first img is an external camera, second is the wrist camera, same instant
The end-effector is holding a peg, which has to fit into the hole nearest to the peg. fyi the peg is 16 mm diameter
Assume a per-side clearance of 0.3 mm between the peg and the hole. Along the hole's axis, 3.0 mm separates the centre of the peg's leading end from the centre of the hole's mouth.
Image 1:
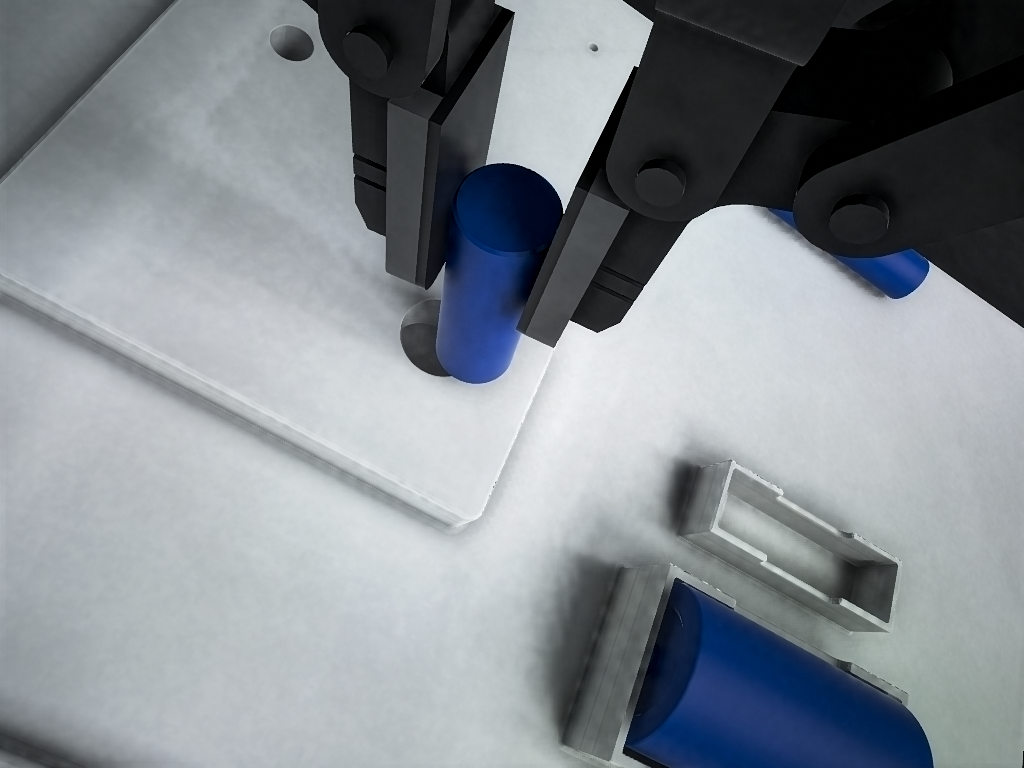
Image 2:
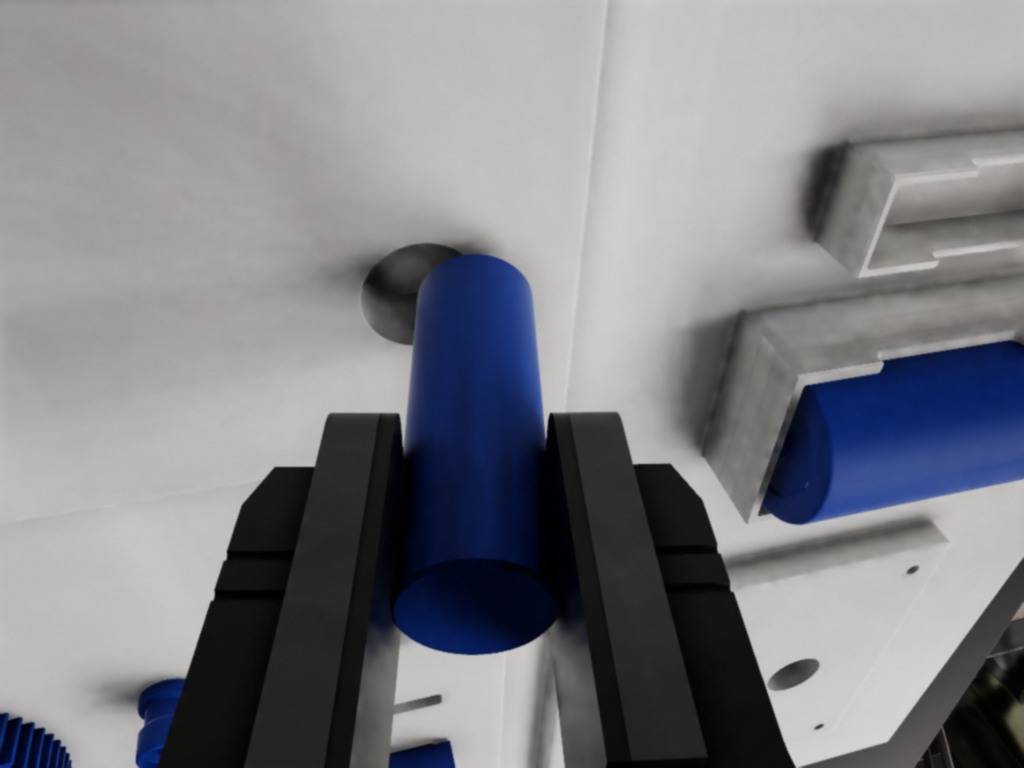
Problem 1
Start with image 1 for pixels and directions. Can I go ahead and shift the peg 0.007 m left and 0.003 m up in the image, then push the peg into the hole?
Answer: Not yet. Swing the peg's rear end 13° right and 4° down in the image, pivoting on its leading end. Then make that move, and guide it straight in.
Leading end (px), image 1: x=474, y=348
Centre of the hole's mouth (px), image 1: x=440, y=337
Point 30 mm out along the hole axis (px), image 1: x=488, y=276
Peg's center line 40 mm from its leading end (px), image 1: x=500, y=241
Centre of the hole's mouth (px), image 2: x=421, y=297
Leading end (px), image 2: x=475, y=301
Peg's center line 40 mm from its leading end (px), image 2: x=475, y=534
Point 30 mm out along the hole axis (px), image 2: x=469, y=444
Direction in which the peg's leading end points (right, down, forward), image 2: [-0.03, -0.67, 0.74]
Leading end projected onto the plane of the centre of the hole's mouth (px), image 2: x=470, y=289
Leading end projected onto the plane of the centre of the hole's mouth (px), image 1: x=470, y=353
